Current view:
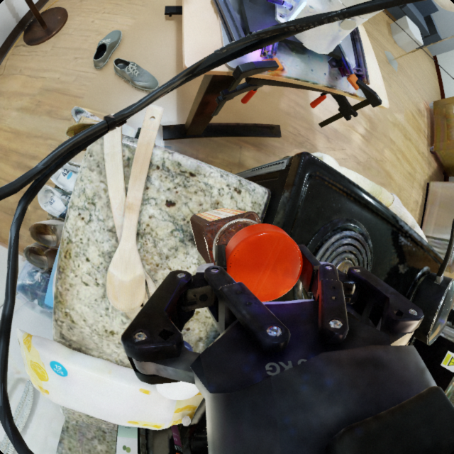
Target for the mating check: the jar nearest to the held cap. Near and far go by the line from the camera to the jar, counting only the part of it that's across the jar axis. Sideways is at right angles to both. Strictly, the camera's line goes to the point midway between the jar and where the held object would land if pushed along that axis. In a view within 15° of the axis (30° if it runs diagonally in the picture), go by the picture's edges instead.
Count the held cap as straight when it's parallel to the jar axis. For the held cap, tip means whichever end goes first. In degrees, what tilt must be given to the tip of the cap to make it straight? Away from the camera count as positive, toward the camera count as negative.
-7°
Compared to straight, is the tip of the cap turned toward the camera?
No
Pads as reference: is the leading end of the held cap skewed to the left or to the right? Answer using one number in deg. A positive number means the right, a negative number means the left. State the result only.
-1
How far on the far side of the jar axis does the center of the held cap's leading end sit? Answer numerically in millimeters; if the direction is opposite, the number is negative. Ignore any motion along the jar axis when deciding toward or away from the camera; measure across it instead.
+3.2
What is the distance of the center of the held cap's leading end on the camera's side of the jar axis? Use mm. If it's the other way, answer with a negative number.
-3.2
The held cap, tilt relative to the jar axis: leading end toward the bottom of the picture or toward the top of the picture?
up
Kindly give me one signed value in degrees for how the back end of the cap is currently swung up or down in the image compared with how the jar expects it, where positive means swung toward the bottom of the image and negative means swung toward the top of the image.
+14°
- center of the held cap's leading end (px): (259, 257)
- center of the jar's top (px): (250, 253)
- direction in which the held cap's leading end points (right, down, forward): [-0.06, -0.26, 0.96]
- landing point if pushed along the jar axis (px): (254, 254)
